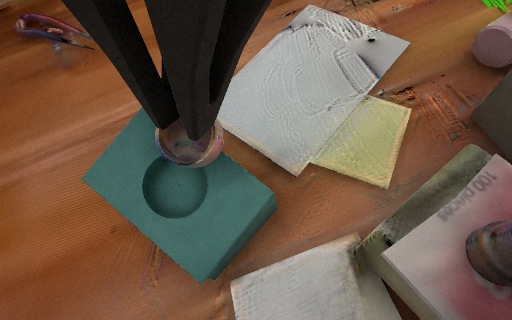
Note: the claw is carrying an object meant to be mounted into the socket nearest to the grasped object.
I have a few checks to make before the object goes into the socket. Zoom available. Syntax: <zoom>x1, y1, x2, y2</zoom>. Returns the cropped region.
<zoom>30, 10, 280, 260</zoom>
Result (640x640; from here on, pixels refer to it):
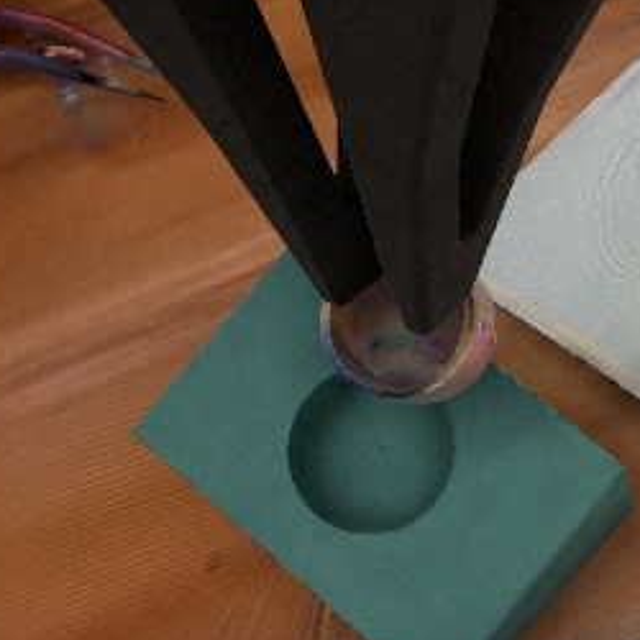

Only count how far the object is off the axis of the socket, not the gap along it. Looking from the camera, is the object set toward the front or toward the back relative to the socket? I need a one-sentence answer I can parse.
It is set toward the front.

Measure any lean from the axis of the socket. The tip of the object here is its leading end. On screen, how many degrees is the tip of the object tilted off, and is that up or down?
4°, up

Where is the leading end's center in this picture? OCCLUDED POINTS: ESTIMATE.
[425, 329]

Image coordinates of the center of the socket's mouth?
[370, 448]

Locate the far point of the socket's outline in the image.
[293, 420]

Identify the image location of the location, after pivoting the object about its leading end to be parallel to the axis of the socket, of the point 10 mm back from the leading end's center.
[410, 318]

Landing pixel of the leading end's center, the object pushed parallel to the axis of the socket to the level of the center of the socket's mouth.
[437, 337]
